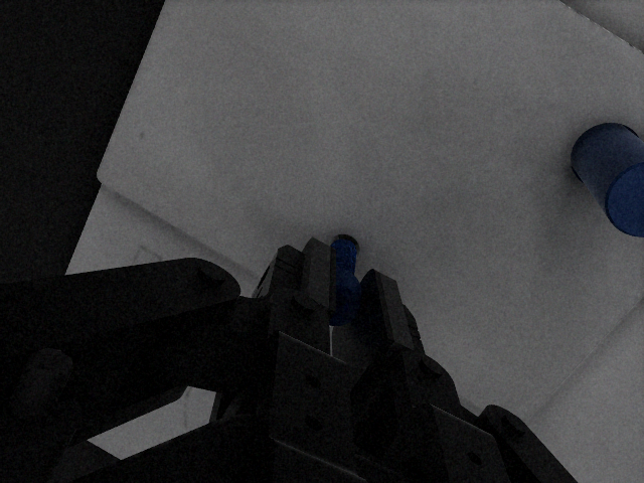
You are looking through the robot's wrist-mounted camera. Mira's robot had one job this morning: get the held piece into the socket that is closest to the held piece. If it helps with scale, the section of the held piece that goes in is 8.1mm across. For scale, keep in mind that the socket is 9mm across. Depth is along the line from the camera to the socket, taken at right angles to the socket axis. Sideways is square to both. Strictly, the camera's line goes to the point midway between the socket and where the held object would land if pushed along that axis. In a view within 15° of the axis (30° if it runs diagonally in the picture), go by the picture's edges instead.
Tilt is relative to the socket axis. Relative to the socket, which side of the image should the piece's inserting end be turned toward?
Right

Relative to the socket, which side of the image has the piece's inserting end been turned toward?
Left

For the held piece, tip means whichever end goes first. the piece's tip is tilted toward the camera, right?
yes

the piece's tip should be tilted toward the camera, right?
no
